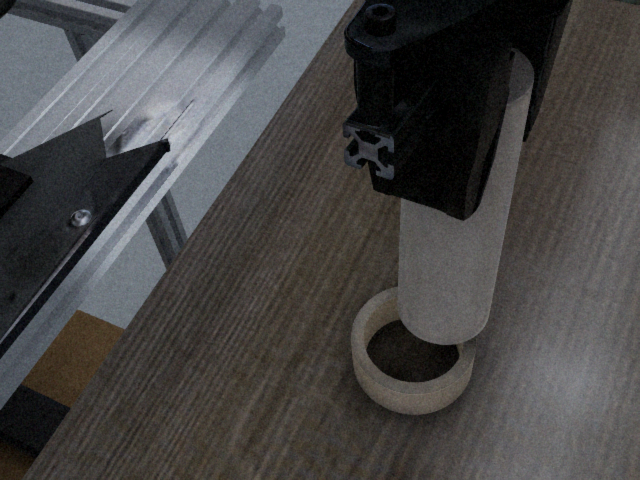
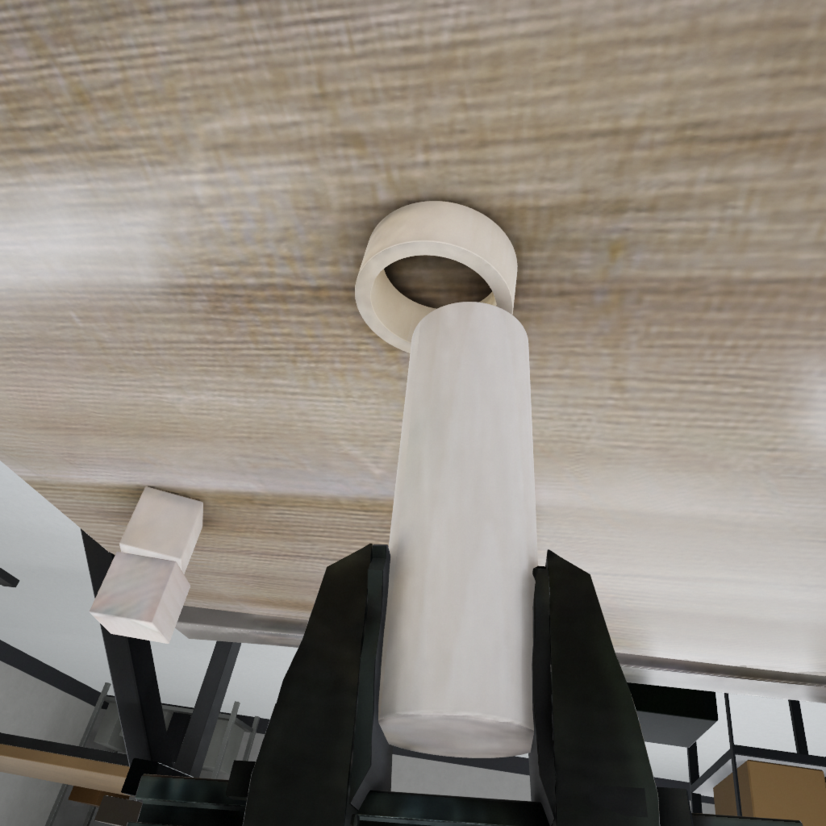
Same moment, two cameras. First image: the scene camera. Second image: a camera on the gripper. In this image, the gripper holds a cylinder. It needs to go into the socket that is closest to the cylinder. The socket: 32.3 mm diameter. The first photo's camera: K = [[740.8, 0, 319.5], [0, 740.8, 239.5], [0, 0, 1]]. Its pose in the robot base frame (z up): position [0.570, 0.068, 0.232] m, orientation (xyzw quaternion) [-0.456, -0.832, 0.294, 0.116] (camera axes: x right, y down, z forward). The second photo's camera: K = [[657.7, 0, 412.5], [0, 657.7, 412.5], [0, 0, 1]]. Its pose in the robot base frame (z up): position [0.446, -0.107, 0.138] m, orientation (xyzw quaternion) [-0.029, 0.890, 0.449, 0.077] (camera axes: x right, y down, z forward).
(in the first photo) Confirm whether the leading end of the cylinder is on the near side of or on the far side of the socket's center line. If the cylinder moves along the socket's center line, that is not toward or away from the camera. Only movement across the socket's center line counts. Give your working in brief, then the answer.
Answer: The first photo: leading end at [442, 307], socket at [413, 336]
The second photo: leading end at [469, 344], socket at [432, 306]
Let g be the gap along the axis, d the offset away from the first photo's camera, and s the offset to the right in the first photo
s ≈ 8.8 mm
In the first photo it looks 10.0 mm out along the axis: 0.49 g + 0.87 d - 0.03 s = 10.0
In the second photo it looks 7.5 mm out along the axis: 0.7 g - 0.39 d + 0.59 s = 7.5
Solving: g = 7.5 mm, d = 7.6 mm
Final answer: Far side
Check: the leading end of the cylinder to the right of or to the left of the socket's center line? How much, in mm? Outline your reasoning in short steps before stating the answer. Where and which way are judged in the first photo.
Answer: Leading end at [442, 307], socket at [413, 336]
Gap along the axis ≈ 7.5 mm
Pushed straight in, it lands at [441, 319]
Its miss has a component of 26.9 px right
Scale that way ≈ 3.06 px/mm
Offset = 26.9 / 3.06 = 8.8 mm
Final answer: Right, 8.8 mm
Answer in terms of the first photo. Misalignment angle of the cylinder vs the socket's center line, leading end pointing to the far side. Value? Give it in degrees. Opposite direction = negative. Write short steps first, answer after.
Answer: Leading end at [442, 307]
30 mm back along its center line: [449, 246]
If it were straight, that would be at [448, 254]
The difference has a component of 7.7 px to the far side
At about 2.76 px/mm, that's 7.7 / 2.76 = 2.8 mm
Its tail end leans asin(2.8 / 30) = 5° that way, so its leading end points to the near side
Final answer: -5
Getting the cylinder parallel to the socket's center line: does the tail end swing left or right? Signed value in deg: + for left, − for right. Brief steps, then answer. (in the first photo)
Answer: Leading end at [442, 307]
30 mm back along its center line: [449, 246]
If it were straight, that would be at [448, 254]
The difference has a component of 0.5 px right
At about 3.46 px/mm, that's 0.5 / 3.46 = 0.1 mm
Its tail end leans asin(0.1 / 30) = 0° that way
Final answer: 0
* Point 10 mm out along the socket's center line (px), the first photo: [414, 321]
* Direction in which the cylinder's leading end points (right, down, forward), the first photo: [0.06, 0.67, 0.74]
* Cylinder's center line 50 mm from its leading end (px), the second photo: [463, 517]
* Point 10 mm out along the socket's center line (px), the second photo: [426, 334]
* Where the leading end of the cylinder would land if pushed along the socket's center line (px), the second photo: [472, 323]
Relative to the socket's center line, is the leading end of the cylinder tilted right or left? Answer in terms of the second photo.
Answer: Left
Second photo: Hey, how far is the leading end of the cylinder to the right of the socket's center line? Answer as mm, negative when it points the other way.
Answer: 11.0
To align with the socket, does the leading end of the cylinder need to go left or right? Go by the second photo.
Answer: Left
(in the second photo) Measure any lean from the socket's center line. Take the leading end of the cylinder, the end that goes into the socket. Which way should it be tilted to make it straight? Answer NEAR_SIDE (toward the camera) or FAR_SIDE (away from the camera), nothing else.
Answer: NEAR_SIDE
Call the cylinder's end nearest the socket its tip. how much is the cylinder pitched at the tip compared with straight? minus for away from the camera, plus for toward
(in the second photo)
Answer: -2°
